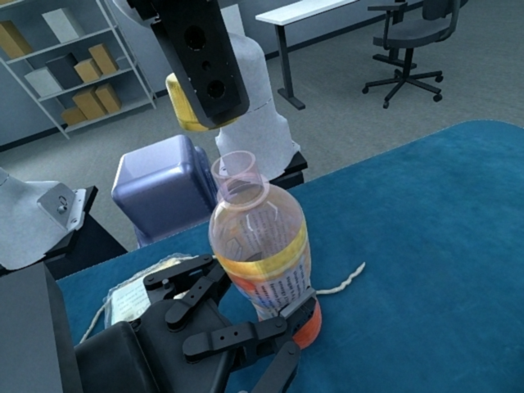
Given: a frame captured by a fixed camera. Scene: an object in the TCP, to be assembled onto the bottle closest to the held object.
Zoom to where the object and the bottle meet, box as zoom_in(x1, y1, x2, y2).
zoom_in(150, 70, 290, 210)
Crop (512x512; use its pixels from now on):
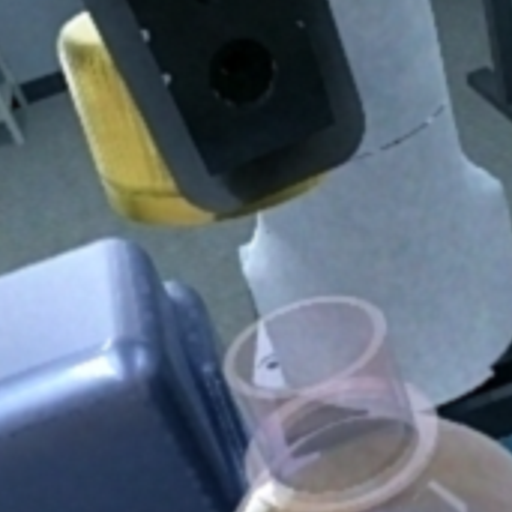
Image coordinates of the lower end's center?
(224, 172)
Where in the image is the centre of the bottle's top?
(303, 343)
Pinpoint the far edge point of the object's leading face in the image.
(211, 135)
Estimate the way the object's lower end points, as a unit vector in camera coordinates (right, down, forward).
[0.13, 0.76, 0.64]
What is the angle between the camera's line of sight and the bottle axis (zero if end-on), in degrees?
58
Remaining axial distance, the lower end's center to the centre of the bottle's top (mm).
26.7 mm
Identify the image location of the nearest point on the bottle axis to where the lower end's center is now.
(240, 177)
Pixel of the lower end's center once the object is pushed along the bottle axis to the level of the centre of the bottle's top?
(288, 335)
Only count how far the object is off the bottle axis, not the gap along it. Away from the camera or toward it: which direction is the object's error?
Away from the camera.
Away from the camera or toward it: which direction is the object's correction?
Toward the camera.
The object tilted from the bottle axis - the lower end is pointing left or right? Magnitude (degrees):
6 deg left
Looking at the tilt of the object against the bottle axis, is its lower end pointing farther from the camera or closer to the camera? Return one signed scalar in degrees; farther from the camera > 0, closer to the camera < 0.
-1
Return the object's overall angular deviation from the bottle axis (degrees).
6
